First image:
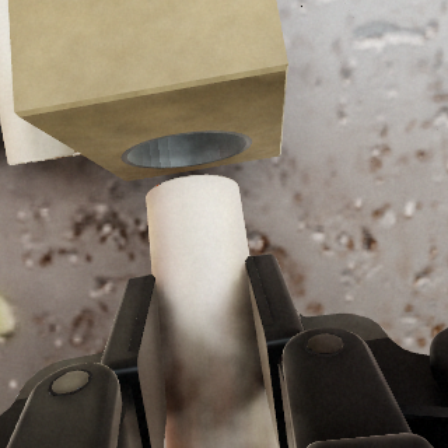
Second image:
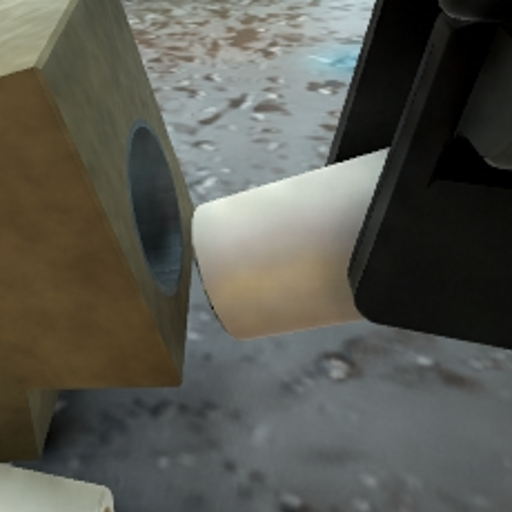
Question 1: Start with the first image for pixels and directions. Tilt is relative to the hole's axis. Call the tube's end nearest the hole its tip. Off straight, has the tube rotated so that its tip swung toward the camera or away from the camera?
Away from the camera

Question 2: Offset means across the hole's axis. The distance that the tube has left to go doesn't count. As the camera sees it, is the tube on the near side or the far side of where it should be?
the far side

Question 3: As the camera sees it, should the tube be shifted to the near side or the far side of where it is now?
the near side
